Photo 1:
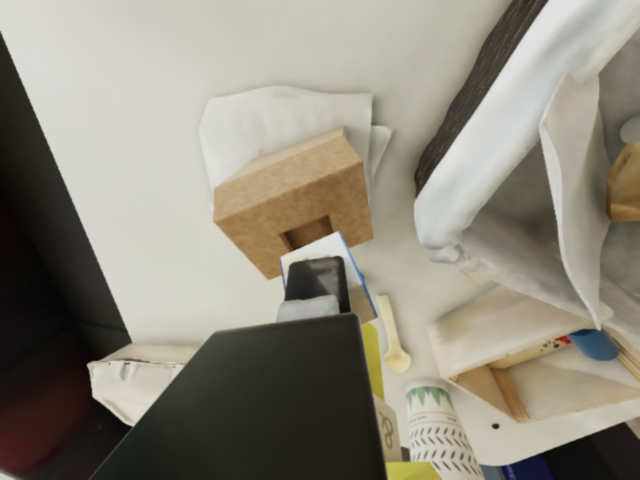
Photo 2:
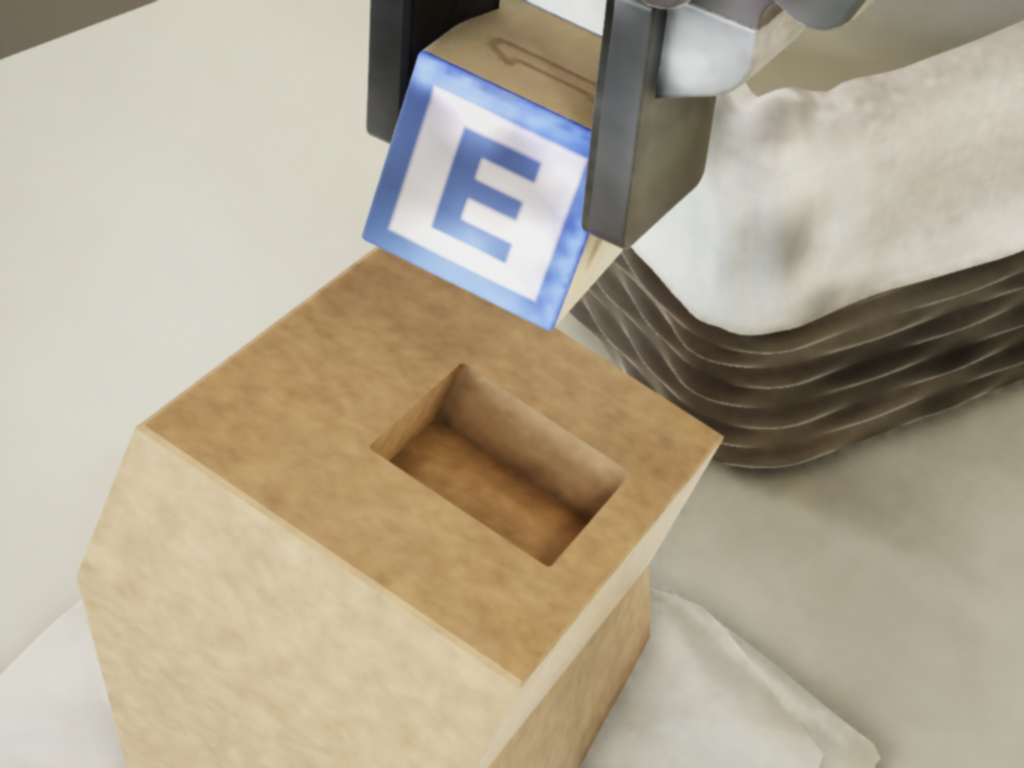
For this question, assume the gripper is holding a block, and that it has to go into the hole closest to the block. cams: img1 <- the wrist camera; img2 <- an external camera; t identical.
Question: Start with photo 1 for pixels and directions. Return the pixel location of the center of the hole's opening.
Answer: x=311, y=240
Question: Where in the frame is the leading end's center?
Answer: x=319, y=262
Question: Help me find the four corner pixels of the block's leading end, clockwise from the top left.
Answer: x=278, y=257, x=339, y=229, x=355, y=267, x=303, y=289
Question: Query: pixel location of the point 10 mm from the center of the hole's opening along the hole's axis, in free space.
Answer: x=315, y=252
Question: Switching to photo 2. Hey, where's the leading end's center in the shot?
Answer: x=494, y=246
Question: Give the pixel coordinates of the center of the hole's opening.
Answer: x=503, y=460
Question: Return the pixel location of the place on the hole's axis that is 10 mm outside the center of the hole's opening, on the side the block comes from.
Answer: x=529, y=410
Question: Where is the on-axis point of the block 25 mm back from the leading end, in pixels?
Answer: x=548, y=95
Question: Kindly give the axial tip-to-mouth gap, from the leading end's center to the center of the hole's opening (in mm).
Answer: 29 mm
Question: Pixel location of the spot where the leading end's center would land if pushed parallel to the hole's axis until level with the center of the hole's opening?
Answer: x=421, y=397
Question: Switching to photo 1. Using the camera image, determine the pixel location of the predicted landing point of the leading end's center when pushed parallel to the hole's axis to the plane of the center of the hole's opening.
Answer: x=306, y=222
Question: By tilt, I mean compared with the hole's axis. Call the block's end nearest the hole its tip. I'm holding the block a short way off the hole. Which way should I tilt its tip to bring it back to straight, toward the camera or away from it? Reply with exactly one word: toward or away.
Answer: toward
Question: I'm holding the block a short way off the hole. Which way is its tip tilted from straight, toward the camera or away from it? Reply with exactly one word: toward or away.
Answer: away
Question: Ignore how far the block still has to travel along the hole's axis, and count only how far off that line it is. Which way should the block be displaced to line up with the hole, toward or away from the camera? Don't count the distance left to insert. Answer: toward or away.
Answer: away
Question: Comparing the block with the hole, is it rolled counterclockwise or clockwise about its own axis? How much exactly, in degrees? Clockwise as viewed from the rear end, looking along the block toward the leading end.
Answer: counterclockwise, 3 degrees
